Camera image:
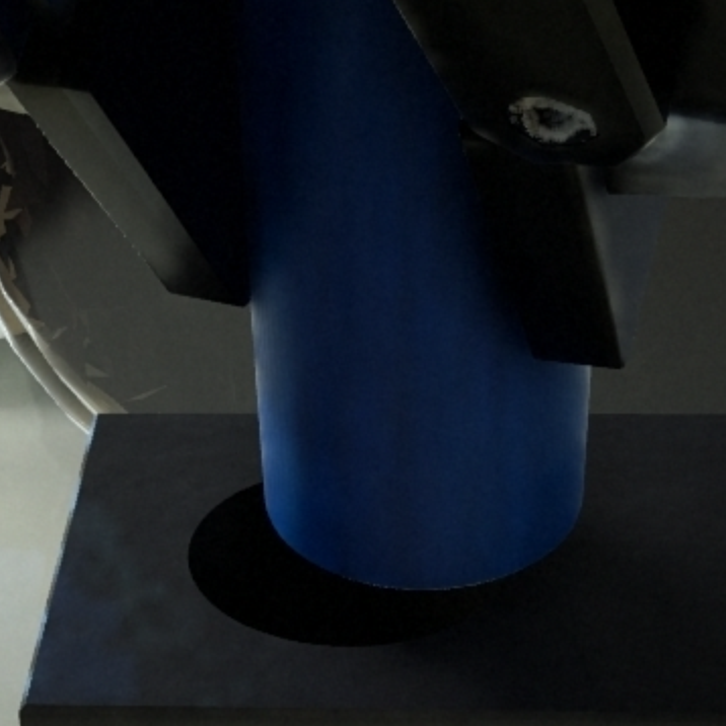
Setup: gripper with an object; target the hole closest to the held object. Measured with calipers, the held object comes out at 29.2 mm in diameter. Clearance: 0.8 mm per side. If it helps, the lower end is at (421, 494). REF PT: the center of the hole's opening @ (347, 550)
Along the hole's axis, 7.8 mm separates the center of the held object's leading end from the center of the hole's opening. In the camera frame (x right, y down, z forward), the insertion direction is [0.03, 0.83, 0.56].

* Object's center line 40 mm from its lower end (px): (421, 79)
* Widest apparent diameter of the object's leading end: 316 px
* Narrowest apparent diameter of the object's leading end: 185 px
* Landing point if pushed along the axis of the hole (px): (419, 564)
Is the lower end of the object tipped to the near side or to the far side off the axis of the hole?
Far side
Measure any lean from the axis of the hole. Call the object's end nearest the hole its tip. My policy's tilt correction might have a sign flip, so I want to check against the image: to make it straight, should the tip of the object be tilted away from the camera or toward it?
The tip should be tilted toward the camera.
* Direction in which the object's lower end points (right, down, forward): [0.07, 0.78, 0.62]
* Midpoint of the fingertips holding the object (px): (423, 217)
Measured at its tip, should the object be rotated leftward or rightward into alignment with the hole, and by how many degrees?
Leftward, 1.8°
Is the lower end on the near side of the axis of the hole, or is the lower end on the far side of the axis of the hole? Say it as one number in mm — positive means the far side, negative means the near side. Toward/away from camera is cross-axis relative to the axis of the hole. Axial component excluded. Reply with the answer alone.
-2.1
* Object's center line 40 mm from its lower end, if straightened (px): (436, 65)
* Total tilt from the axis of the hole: 4.6°
